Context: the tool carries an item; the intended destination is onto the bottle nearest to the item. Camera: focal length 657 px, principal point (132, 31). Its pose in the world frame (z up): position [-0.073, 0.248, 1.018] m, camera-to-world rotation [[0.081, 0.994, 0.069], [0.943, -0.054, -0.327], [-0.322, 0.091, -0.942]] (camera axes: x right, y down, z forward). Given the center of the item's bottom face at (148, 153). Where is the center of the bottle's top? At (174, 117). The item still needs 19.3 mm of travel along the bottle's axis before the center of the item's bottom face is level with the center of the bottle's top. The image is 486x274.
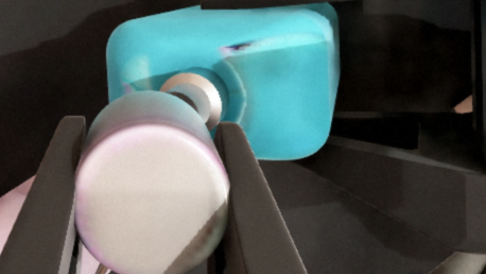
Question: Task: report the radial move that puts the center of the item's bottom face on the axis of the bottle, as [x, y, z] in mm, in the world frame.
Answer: [-2.0, -0.7, 0.0]

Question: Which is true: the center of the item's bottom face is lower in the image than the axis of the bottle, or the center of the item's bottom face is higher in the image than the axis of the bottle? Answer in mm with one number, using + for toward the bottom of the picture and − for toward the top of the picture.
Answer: 1.9

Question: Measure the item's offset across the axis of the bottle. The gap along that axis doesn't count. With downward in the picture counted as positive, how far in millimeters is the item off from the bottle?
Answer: +1.9 mm

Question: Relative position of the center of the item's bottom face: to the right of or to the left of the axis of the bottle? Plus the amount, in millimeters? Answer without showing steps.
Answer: 0.8 mm right

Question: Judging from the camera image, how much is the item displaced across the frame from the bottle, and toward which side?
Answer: 0.8 mm toward the right

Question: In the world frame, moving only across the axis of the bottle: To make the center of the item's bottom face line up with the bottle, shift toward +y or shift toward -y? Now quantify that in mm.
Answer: 0.7 mm -y

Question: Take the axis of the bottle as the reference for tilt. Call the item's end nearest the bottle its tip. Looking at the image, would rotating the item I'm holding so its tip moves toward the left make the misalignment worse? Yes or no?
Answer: Yes

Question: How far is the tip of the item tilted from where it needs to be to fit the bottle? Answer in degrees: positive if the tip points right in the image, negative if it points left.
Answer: -18°

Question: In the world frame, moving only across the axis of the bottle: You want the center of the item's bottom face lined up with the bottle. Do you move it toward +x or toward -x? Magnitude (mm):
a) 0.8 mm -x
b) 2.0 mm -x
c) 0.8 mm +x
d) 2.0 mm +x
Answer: b
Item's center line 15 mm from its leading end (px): (149, 182)
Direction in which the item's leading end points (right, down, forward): [0.01, -0.09, 1.00]
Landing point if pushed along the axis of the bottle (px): (178, 127)
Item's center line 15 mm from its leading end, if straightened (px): (117, 181)
